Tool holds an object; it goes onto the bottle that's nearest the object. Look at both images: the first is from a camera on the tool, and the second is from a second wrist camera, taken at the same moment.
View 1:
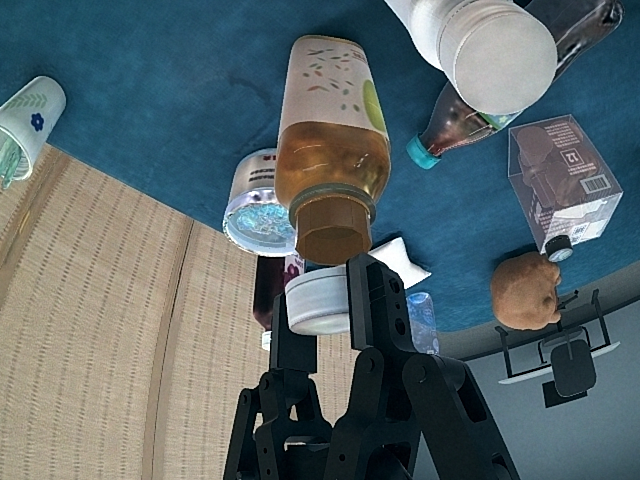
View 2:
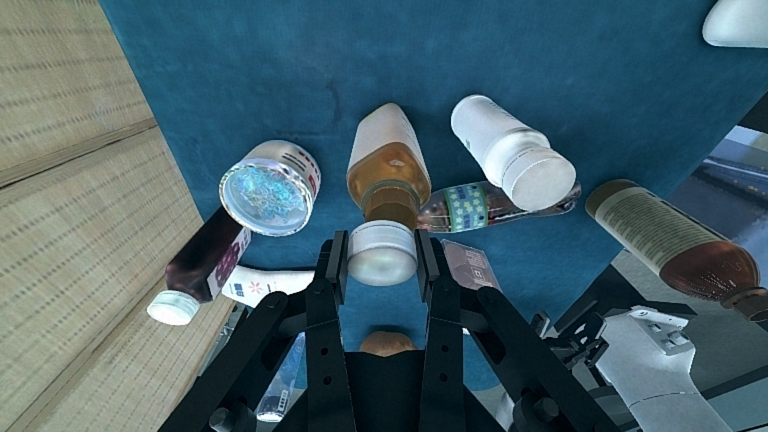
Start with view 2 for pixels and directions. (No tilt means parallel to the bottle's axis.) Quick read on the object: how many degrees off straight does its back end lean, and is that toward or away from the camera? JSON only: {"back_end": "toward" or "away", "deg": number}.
{"back_end": "away", "deg": 7}
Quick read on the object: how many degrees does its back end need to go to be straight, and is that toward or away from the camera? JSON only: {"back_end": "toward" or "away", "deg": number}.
{"back_end": "toward", "deg": 7}
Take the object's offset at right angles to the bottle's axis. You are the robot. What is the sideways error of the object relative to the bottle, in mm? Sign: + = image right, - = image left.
-6.6 mm
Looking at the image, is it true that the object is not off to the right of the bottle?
Yes
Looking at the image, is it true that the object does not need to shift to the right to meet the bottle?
No
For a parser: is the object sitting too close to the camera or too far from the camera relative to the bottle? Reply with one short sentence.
It is too far from the camera.
